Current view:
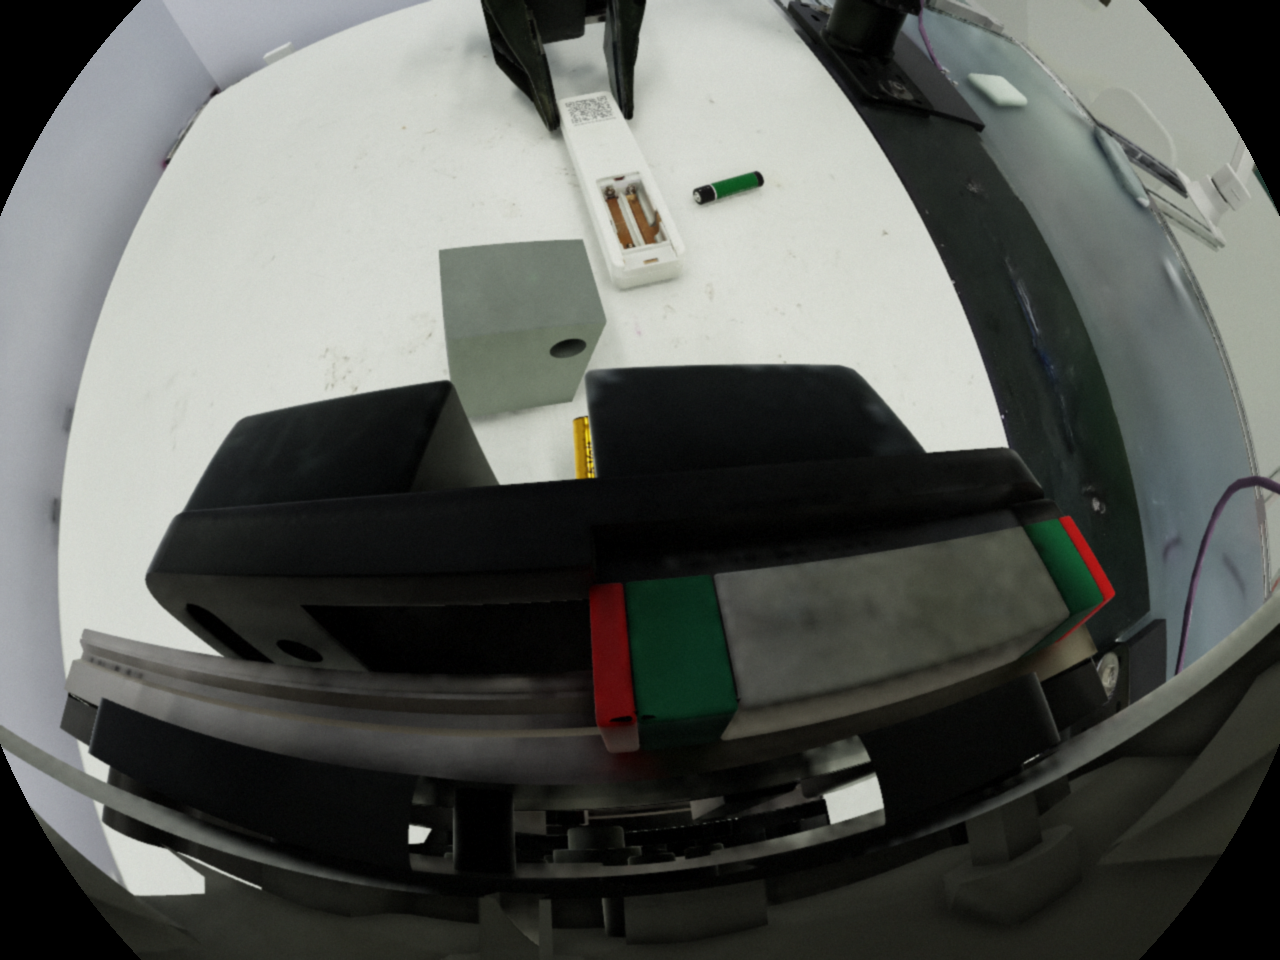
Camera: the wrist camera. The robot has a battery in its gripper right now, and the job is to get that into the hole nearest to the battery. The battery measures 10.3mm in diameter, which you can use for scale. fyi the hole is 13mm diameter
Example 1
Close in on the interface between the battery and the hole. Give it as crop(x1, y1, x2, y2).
crop(490, 310, 690, 510)
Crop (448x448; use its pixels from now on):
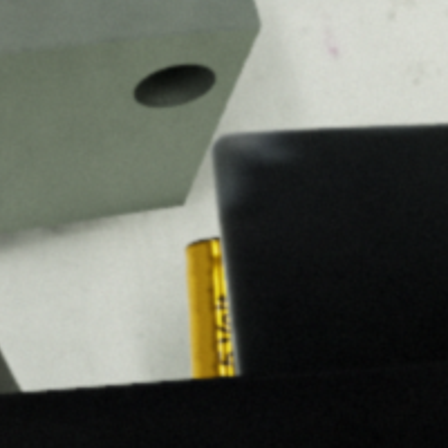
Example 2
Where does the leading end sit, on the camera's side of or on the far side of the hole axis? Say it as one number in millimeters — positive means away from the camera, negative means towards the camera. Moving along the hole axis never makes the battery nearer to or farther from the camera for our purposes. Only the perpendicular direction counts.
2.4
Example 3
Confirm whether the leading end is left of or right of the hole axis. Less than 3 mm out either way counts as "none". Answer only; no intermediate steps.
none
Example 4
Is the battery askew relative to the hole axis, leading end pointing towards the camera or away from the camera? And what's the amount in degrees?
Towards, 6°
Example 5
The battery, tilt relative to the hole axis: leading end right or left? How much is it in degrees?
Right, 11°
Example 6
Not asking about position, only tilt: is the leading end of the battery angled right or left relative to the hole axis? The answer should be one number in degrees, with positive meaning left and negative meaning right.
-11
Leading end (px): (218, 244)
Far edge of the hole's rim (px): (179, 105)
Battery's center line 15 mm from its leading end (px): (224, 344)
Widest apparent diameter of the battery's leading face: 69 px
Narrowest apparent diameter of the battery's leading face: 16 px
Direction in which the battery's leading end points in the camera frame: [-0.07, -0.99, 0.11]
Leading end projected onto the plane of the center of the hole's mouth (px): (180, 92)
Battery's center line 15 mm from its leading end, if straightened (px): (242, 339)
